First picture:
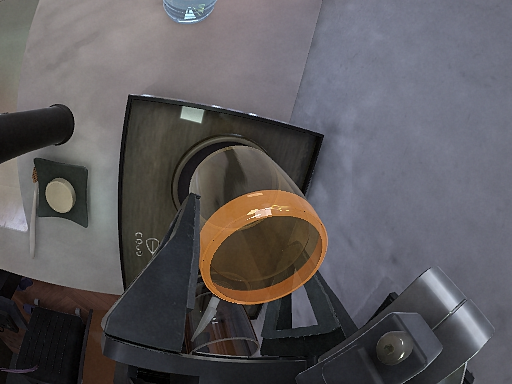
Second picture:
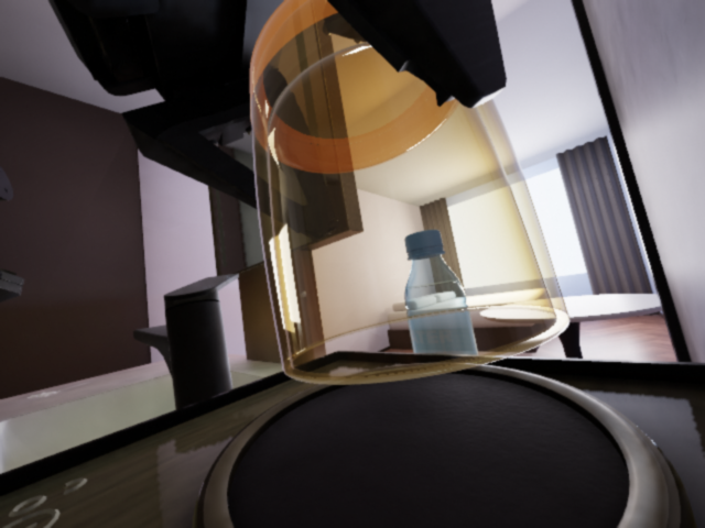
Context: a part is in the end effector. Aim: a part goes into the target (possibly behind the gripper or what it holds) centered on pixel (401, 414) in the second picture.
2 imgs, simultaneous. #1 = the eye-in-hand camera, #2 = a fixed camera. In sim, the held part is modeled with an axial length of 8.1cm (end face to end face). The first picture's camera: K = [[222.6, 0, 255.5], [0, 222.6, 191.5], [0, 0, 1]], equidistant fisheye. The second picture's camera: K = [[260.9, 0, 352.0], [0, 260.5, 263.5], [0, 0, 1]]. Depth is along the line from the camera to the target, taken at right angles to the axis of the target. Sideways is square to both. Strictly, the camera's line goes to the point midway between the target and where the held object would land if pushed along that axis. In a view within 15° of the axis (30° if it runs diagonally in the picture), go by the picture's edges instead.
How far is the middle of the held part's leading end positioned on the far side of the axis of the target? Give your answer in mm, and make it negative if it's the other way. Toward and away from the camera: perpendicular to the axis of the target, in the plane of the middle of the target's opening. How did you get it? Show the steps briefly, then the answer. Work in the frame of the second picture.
The second picture: leading end at (411, 335), target at (401, 414)
The first picture: leading end at (236, 191), target at (226, 190)
Let g be the gap along the axis, d the offset away from the second picture's camera, and s the offset to the right in the second picture
s ≈ 6.3 mm
In the second picture it looks 18.9 mm out along the axis: 0.91 g + 0.41 d - 0.02 s = 18.9
In the first picture it looks 4.1 mm out along the axis: 0.45 g - 0.9 d + 0.02 s = 4.1
Solving: g = 18.7 mm, d = 4.9 mm
Answer: 4.9
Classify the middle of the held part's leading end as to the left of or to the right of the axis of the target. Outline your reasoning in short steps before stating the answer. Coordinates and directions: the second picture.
Leading end at (411, 335), target at (401, 414)
Gap along the axis ≈ 18.6 mm
Pushed straight in, it lands at (423, 404)
Its miss has a component of 23.8 px right
Scale that way ≈ 3.78 px/mm
Offset = 23.8 / 3.78 = 6.3 mm
Answer: right
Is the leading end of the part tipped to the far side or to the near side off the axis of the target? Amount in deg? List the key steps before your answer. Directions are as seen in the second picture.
Leading end at (411, 335)
50 mm back along its center line: (373, 172)
If it were straight, that would be at (381, 170)
The difference has a component of 0.0 px to the near side
At about 1.45 px/mm, that's 0.0 / 1.45 = 0.0 mm
Its tail end leans asin(0.0 / 50) = 0° that way
Answer: 0°
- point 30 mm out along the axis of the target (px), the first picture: (234, 206)
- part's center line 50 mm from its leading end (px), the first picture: (253, 229)
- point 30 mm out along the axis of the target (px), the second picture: (382, 299)
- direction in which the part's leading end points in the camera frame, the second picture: [0.21, 0.97, -0.12]
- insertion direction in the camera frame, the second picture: [0.16, 0.98, -0.12]
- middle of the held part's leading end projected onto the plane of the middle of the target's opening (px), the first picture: (231, 182)
